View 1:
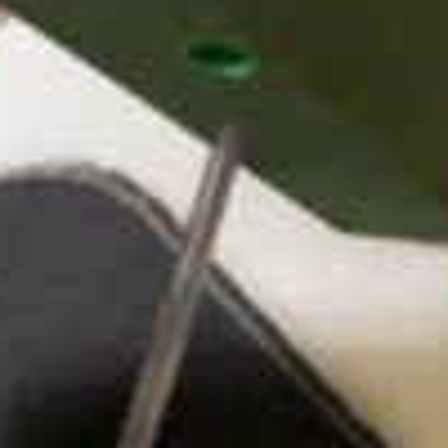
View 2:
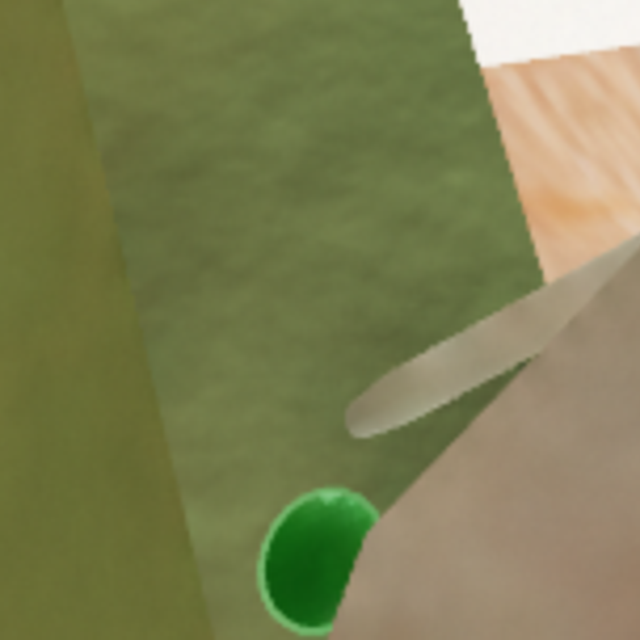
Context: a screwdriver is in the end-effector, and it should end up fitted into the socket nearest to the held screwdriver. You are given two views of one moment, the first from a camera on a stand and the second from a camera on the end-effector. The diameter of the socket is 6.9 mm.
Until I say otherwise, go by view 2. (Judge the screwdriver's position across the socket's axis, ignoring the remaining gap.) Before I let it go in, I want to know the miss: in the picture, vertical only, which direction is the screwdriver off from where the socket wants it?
Up
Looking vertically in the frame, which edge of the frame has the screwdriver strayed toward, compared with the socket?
The top edge
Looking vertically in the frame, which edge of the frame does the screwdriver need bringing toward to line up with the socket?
The bottom edge
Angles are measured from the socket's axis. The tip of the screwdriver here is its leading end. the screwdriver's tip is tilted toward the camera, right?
yes
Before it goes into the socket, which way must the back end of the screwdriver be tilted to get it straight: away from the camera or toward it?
The back end must be tilted 2° toward the camera.
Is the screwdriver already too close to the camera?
No
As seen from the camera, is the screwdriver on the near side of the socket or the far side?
far
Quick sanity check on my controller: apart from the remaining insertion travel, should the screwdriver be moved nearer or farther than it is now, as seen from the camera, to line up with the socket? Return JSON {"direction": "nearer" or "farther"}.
{"direction": "nearer"}
